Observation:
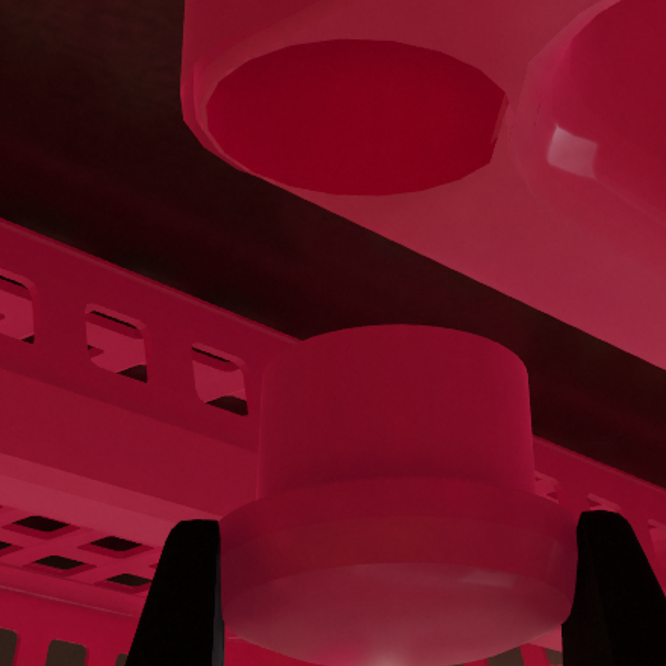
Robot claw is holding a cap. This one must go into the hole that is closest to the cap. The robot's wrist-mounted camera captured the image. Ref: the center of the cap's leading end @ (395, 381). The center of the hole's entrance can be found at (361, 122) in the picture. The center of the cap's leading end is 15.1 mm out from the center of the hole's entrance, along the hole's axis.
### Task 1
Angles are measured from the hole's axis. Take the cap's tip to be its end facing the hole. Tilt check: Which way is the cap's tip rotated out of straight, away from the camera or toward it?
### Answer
The tip is rotated 2° away from the camera.

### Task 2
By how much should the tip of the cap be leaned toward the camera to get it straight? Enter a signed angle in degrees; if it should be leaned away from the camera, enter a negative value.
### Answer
2°

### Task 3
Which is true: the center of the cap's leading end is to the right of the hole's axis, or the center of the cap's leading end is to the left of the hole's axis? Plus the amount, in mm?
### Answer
2.7 mm right

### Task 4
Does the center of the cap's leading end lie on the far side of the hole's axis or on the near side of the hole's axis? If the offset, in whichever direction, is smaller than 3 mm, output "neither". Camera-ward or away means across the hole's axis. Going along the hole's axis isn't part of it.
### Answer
Far side

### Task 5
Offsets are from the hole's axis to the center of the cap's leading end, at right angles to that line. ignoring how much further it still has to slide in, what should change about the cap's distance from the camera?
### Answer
make it closer
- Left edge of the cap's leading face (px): (261, 383)
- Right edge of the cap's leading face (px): (527, 380)
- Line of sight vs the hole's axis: 60 deg
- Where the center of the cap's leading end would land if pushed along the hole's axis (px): (395, 219)
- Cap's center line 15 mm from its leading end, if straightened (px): (395, 557)
